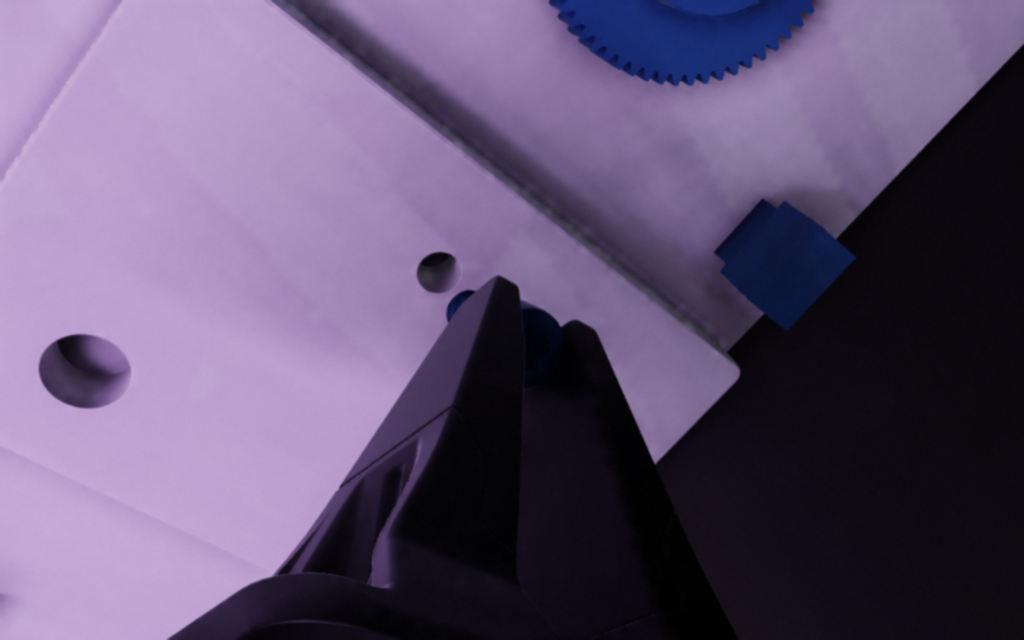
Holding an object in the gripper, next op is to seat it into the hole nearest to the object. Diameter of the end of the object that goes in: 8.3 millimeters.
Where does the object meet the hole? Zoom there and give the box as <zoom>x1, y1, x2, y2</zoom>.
<zoom>400, 220, 540, 360</zoom>
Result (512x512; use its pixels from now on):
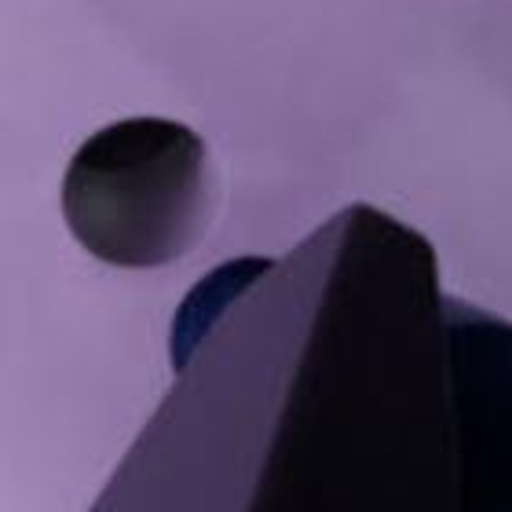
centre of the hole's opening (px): (144, 194)
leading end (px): (244, 334)
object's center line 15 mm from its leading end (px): (354, 398)
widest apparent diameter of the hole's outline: 161 px
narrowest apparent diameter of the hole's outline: 145 px
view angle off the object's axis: 23°
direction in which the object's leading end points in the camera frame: [-0.38, -0.20, 0.90]
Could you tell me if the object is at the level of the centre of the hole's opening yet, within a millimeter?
no
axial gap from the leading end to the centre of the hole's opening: 22.3 mm
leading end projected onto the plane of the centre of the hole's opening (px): (183, 162)
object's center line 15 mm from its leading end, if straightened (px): (294, 475)
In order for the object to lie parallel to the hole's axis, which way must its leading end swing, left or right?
right
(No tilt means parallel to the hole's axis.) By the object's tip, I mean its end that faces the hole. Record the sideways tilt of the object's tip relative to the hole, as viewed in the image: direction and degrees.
Left, 14°
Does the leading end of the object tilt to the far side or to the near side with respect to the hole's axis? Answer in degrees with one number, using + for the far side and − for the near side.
+10
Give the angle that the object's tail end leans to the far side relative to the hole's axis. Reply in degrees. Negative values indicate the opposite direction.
-10
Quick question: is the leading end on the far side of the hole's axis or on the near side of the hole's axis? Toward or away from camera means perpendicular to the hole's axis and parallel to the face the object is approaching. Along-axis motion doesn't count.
near side
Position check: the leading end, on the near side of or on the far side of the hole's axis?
near side
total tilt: 17°
